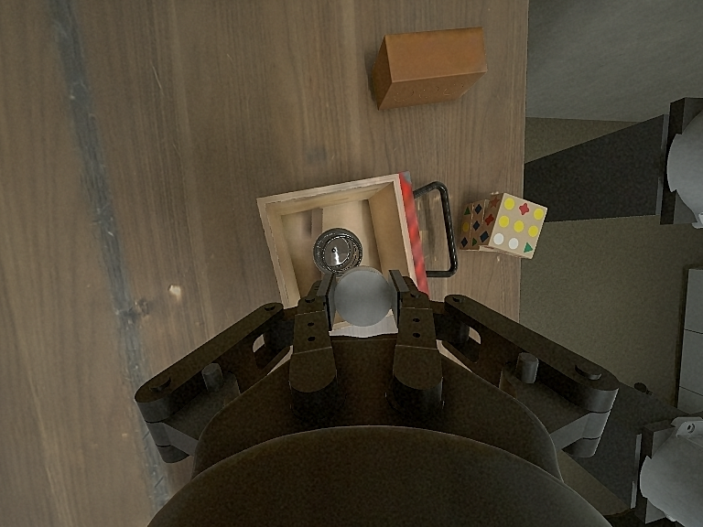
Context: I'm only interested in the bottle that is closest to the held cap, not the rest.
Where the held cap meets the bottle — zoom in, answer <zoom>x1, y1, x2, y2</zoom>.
<zoom>250, 190, 430, 370</zoom>
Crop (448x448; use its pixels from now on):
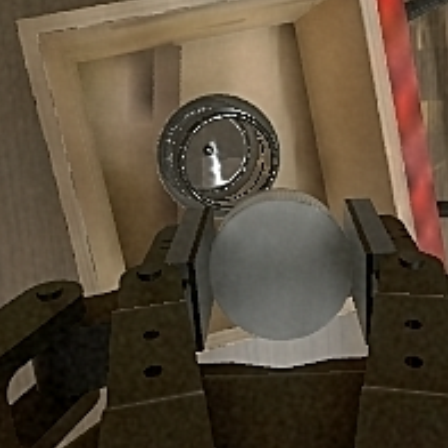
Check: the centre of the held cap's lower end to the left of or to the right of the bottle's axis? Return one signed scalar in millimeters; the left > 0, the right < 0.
-10.2
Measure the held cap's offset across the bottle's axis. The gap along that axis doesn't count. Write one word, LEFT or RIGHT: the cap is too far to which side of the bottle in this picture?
RIGHT
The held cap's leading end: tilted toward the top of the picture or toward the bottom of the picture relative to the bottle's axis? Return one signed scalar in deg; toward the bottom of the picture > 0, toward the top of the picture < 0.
-1
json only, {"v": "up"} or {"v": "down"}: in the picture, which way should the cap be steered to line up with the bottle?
{"v": "up"}
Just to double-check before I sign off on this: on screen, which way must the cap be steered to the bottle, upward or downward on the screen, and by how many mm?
Upward, 23.2 mm
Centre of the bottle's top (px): (229,162)
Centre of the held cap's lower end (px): (279,253)
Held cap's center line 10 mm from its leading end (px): (280,262)
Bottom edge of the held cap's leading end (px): (279,316)
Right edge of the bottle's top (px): (279,161)
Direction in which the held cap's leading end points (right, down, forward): [0.04, -0.12, 0.99]
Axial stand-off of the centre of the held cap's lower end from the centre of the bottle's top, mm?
Hard to tell when looking along the axis: roughly 28 to 48 mm. A look from the side would settle it.
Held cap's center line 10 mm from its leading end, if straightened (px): (287,261)
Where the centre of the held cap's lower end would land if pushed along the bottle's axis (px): (260,232)
